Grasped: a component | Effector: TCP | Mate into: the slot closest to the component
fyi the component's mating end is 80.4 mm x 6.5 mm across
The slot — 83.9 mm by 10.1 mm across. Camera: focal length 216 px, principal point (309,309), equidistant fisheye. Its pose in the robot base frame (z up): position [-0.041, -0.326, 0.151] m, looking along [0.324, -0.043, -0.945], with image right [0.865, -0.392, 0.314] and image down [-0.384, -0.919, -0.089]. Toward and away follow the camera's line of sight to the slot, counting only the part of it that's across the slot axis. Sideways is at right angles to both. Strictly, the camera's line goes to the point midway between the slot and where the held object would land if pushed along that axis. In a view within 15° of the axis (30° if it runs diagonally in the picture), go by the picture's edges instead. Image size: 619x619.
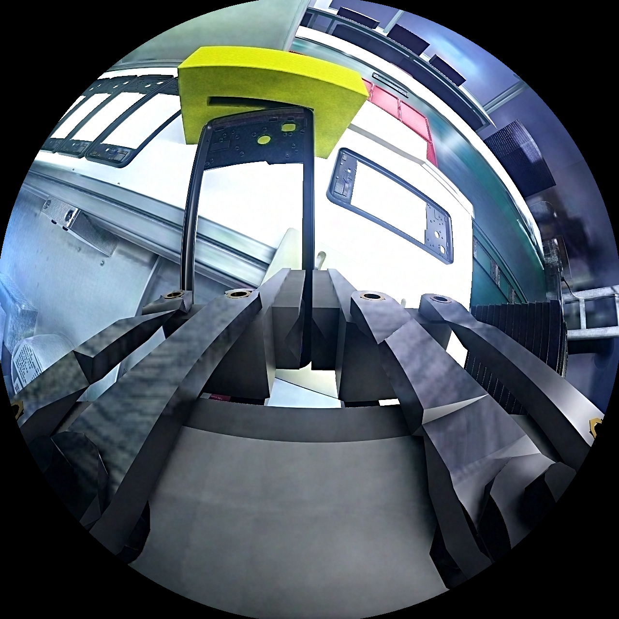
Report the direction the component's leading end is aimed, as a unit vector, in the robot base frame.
[0.36, 0.92, 0.17]
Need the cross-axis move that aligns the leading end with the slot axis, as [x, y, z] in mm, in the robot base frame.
[0.1, 0.0, -1.8]
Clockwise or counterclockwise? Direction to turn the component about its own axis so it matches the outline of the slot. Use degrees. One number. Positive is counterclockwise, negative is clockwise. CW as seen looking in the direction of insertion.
-19
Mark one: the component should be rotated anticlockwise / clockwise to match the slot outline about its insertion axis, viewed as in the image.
clockwise
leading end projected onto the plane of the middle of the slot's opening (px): (260,102)
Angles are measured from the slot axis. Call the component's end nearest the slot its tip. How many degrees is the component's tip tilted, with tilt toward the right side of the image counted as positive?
-3°
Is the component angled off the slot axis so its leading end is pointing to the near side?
yes
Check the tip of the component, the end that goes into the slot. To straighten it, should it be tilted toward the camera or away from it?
Away from it
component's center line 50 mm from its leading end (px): (249,164)
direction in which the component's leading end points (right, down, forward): [0.00, -1.00, -0.08]
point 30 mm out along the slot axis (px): (254,124)
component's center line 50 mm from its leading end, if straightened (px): (246,155)
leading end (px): (257,112)
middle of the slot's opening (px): (259,104)
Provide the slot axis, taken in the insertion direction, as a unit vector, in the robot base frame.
[0.41, 0.91, 0.00]
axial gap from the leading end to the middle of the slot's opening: 16.7 mm
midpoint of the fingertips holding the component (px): (308,290)
